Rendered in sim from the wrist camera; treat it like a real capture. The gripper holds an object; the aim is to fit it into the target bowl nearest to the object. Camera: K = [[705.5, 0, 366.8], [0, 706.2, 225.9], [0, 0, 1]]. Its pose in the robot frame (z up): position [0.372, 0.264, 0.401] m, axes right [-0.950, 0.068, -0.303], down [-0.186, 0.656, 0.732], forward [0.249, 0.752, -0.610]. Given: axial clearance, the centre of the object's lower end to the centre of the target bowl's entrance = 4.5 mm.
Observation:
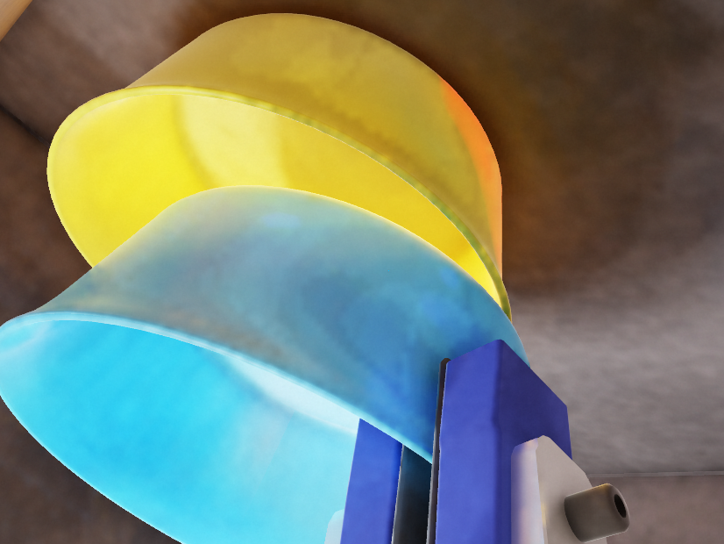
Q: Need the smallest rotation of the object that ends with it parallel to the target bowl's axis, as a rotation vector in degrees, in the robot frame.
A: [-3, -2, 0]
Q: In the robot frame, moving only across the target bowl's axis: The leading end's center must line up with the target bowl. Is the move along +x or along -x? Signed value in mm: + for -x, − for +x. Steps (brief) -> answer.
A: Move right ≈ -18.6 mm, along [-0.93, 0.36, 0.00]
Move to the far side ≈ -0.1 mm, along [0.36, 0.93, 0.00]
x: -18.6 × -0.93 + -0.1 × 0.36 = 17.3 mm
Answer: -17.3
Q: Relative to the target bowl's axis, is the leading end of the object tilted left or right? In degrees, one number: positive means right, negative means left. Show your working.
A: Leading end at [333, 326]
30 mm back along its center line: [281, 436]
If it were straight, that would be at [287, 440]
The difference has a component of 7.1 px left
At about 4.64 px/mm, that's 7.1 / 4.64 = 1.5 mm
Its tail end leans asin(1.5 / 30) = 3° that way, so its leading end points right
Answer: 3
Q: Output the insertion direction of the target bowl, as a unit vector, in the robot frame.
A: [0.00, 0.00, -1.00]
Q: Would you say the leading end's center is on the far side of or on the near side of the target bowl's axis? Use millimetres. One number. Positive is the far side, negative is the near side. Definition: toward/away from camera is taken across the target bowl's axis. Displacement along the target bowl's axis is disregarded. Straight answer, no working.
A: 0.1
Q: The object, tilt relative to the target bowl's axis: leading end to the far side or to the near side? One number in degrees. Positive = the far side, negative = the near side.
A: 2
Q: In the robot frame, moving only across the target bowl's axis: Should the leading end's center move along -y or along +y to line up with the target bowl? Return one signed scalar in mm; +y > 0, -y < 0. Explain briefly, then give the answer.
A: Move right ≈ -18.6 mm, along [-0.93, 0.36, 0.00]
Move to the far side ≈ -0.1 mm, along [0.36, 0.93, 0.00]
y: -18.6 × 0.36 + -0.1 × 0.93 = -6.8 mm
Answer: -6.8
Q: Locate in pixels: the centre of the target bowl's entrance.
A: [270, 280]
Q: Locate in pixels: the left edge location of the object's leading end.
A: [161, 240]
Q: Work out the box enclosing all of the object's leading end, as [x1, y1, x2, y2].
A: [161, 180, 525, 433]
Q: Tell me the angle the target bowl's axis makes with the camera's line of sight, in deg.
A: 60°
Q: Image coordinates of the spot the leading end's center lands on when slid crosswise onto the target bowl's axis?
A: [262, 295]
